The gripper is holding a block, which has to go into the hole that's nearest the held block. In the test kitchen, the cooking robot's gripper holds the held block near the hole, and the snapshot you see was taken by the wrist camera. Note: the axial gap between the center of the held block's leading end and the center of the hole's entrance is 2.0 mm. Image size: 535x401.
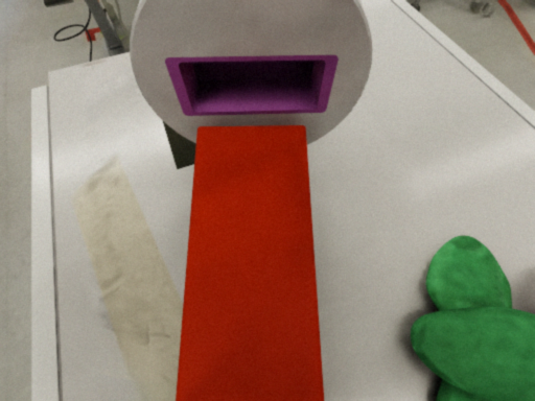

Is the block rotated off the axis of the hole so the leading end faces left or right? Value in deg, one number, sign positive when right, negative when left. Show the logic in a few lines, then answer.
Leading end at (252, 135)
50 mm back along its center line: (251, 326)
If it were straight, that would be at (255, 327)
The difference has a component of 3.7 px left
At about 4.68 px/mm, that's 3.7 / 4.68 = 0.8 mm
Its rear end leans asin(0.8 / 50) = 1° that way, so its leading end points right
Final answer: 1
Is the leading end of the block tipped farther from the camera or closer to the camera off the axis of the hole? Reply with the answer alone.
Closer
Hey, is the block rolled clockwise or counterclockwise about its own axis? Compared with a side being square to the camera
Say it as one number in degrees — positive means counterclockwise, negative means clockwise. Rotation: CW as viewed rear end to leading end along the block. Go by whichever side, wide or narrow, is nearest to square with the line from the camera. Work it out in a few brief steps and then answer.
Across its leading end, its midline runs from (201, 136) to (303, 134)
Square to the camera, that would run from (200, 134) to (303, 136)
So it's rolled about 3° counterclockwise
Final answer: 3
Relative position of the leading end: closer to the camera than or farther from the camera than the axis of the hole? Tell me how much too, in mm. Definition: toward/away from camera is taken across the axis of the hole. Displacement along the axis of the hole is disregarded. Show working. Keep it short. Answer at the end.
Leading end at (252, 135), hole at (253, 88)
Gap along the axis ≈ 2.0 mm
Pushed straight in, it lands at (252, 130)
Its miss has a component of 41.5 px farther from the camera
Scale that way ≈ 2.83 px/mm
Offset = 41.5 / 2.83 = 14.7 mm
Final answer: Farther, 14.7 mm
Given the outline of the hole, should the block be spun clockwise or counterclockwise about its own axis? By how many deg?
Clockwise, 1 degree
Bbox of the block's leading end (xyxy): [196, 123, 306, 146]
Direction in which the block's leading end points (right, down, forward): [-0.01, -0.94, 0.33]
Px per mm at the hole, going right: 4.1
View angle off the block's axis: 58 degrees
